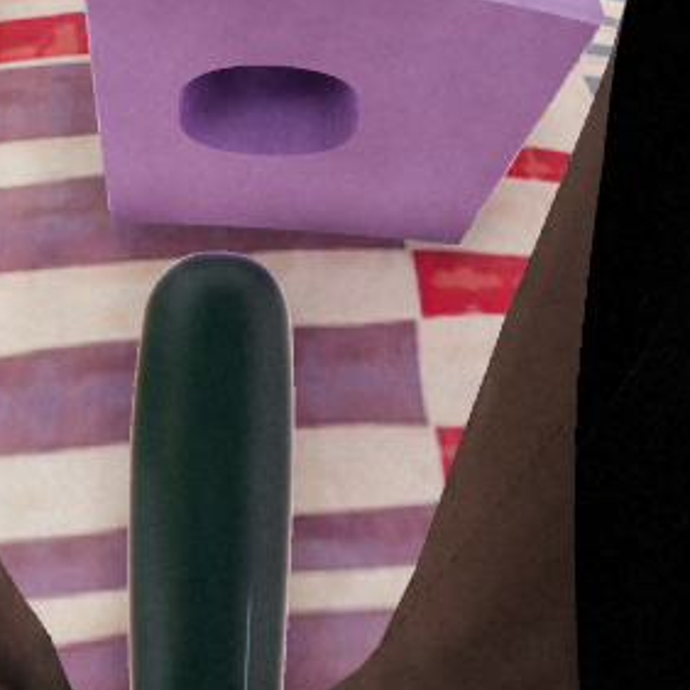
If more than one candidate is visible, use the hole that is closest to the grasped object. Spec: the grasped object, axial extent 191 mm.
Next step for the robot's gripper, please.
Shift the grasped object 5 mm right. Then guide it straight in.
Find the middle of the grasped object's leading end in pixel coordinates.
(219, 259)
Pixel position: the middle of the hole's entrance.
(269, 113)
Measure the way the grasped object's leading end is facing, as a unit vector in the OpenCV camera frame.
[0.01, -0.99, 0.16]
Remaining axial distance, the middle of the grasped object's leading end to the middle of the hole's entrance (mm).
20 mm
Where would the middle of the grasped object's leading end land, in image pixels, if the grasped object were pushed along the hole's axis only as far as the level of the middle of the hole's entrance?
(226, 114)
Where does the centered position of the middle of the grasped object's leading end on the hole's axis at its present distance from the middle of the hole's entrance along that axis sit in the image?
(266, 259)
